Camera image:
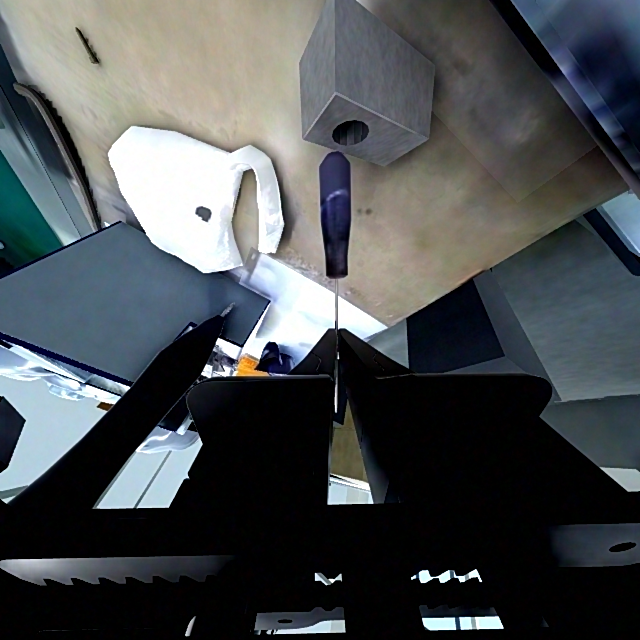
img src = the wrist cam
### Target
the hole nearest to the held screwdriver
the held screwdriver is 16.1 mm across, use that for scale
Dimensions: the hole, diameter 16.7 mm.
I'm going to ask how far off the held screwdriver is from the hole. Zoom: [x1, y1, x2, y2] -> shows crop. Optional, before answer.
[230, 90, 450, 310]
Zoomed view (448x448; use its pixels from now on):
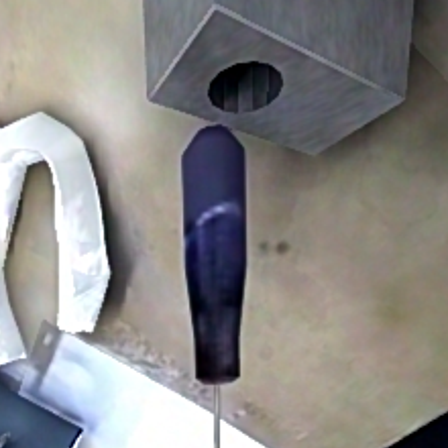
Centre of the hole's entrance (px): (245, 89)
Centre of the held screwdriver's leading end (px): (213, 138)
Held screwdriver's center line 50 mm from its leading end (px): (216, 354)
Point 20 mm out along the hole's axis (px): (244, 191)
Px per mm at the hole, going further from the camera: 3.1
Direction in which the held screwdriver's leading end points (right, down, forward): [-0.03, -0.99, -0.16]

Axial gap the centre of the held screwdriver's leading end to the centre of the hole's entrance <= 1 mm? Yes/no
No
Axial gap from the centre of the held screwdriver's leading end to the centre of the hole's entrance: 6.6 mm
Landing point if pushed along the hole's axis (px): (213, 105)

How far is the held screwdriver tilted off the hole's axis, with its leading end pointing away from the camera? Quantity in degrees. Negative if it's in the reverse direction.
4

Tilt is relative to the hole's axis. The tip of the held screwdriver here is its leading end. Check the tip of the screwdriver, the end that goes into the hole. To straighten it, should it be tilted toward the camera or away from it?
Toward the camera

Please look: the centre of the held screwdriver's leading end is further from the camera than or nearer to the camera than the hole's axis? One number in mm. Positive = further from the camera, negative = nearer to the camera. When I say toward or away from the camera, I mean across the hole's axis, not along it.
4.4

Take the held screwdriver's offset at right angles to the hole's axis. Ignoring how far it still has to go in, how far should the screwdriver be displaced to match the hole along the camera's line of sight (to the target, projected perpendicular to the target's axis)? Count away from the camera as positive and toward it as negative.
-4.4 mm

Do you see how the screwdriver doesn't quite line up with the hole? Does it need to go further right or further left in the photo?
It needs to go further right.

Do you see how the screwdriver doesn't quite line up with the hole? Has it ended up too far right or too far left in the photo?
It's ended up too far left.
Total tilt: 4 degrees
